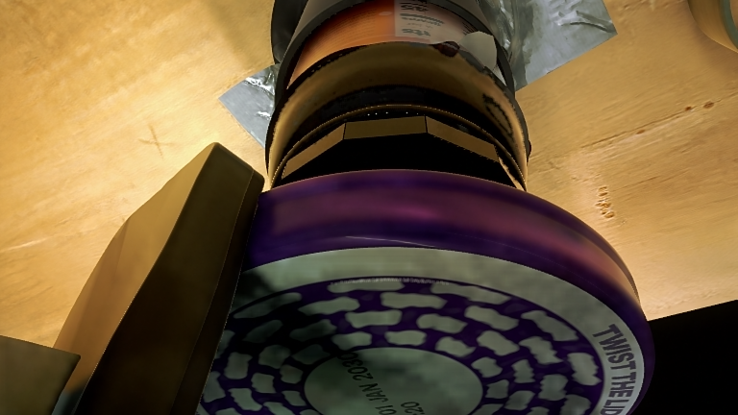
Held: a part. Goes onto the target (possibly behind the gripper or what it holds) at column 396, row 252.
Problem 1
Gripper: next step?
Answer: Swing the part's rear end 5.6° nearer to the camera, pivoting on its leading end. Shift the part 1 mm to the right and 14 mm further from the camera. Then guide it straight on.
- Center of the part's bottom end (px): (392, 346)
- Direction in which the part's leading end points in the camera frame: [0.03, -0.68, 0.73]
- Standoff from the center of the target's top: 36 mm
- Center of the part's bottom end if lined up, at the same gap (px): (398, 400)
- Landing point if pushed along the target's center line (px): (392, 201)
